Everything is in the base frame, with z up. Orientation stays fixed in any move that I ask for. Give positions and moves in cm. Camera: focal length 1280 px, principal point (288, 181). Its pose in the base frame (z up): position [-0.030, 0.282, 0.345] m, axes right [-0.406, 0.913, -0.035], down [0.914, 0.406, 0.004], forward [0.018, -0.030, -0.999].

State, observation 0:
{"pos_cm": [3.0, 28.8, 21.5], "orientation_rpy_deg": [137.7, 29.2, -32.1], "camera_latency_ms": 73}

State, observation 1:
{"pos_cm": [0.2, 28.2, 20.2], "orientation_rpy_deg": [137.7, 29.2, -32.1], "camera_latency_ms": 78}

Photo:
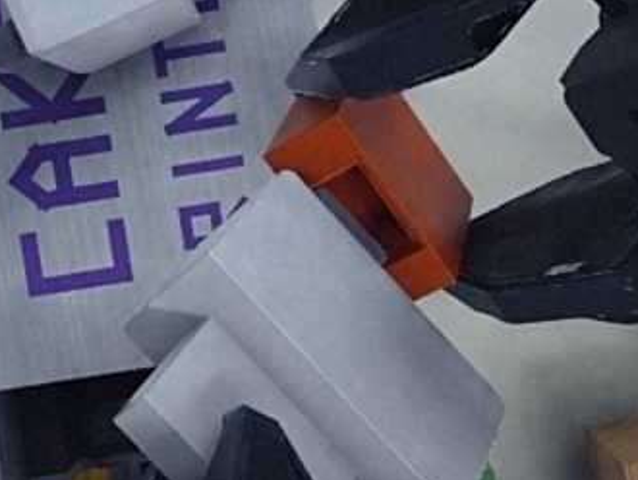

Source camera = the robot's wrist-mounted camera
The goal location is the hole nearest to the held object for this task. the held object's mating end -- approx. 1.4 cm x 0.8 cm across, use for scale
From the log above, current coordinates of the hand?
[0.2, 28.2, 20.2]
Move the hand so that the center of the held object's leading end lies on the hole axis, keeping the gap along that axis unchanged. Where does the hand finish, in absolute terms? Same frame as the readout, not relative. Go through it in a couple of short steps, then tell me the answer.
Now at [0.2, 28.2, 20.2]
Move by [0.0, 0.2, 0.0]
x: 0.2 + 0.0 = 0.2
y: 28.2 + 0.2 = 28.4
z: 20.2 + 0.0 = 20.2
Answer: [0.2, 28.4, 20.2]
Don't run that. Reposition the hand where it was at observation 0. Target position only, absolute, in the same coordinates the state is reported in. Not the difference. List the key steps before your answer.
Now at [0.2, 28.2, 20.2]
Move by [2.8, 0.6, 1.3]
x: 0.2 + 2.8 = 3.0
y: 28.2 + 0.6 = 28.8
z: 20.2 + 1.3 = 21.5
Answer: [3.0, 28.8, 21.5]
